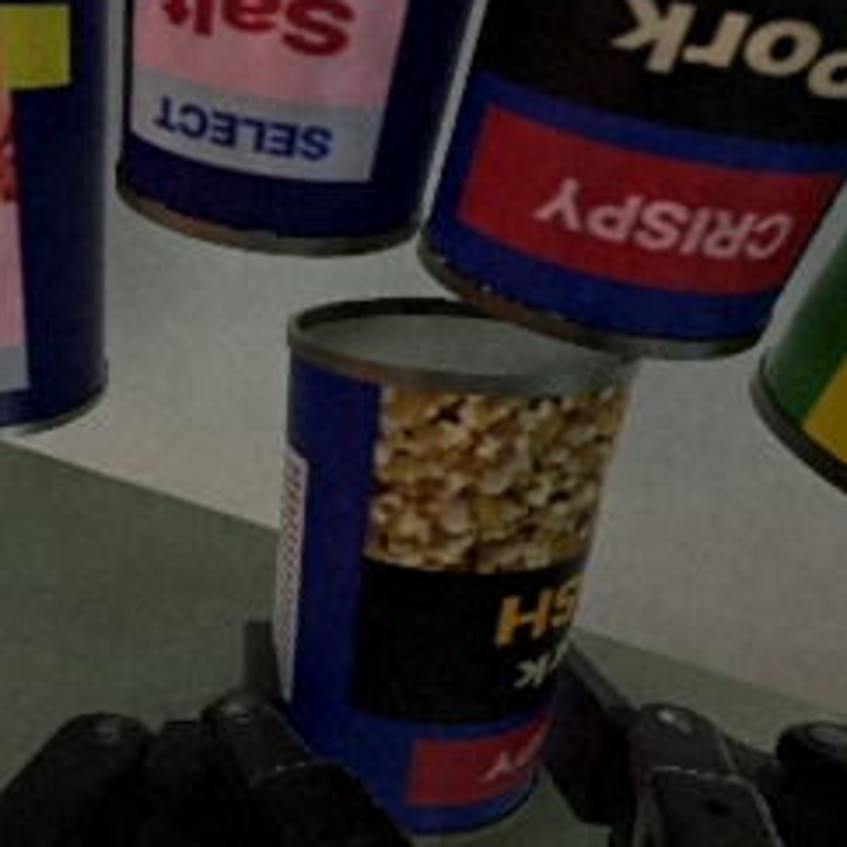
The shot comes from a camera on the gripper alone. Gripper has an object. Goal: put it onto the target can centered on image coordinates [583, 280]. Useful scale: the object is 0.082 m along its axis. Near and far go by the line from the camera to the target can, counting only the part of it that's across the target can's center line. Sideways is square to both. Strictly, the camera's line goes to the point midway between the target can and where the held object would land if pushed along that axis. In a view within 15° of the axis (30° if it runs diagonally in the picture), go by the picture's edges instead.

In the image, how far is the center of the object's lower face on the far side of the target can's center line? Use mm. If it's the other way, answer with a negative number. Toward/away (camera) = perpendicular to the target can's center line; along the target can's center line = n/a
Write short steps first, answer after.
Leading end at [458, 328], target can at [583, 280]
Gap along the axis ≈ 6.5 mm
Pushed straight on, it lands at [470, 288]
Its miss has a component of 34.6 px closer to the camera
Scale that way ≈ 2.34 px/mm
Offset = 34.6 / 2.34 = 14.8 mm
Answer: -14.8
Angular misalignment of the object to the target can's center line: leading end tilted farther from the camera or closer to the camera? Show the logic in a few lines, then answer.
Leading end at [458, 328]
50 mm back along its center line: [417, 606]
If it were straight, that would be at [386, 568]
The difference has a component of 31.9 px closer to the camera
At about 3.46 px/mm, that's 31.9 / 3.46 = 9.2 mm
Its tail end leans asin(9.2 / 50) = 11° that way, so its leading end points farther from the camera
Answer: Farther
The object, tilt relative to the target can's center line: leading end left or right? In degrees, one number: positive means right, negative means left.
-9
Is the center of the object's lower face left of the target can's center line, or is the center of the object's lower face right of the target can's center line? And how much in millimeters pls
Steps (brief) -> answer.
Leading end at [458, 328], target can at [583, 280]
Gap along the axis ≈ 6.5 mm
Pushed straight on, it lands at [470, 288]
Its miss has a component of 103.5 px left
Scale that way ≈ 6.76 px/mm
Offset = 103.5 / 6.76 = 15.3 mm
Answer: Left, 15.3 mm
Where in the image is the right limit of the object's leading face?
[647, 346]
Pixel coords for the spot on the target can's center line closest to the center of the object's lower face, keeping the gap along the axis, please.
[567, 318]
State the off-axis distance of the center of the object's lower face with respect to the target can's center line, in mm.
21.3 mm
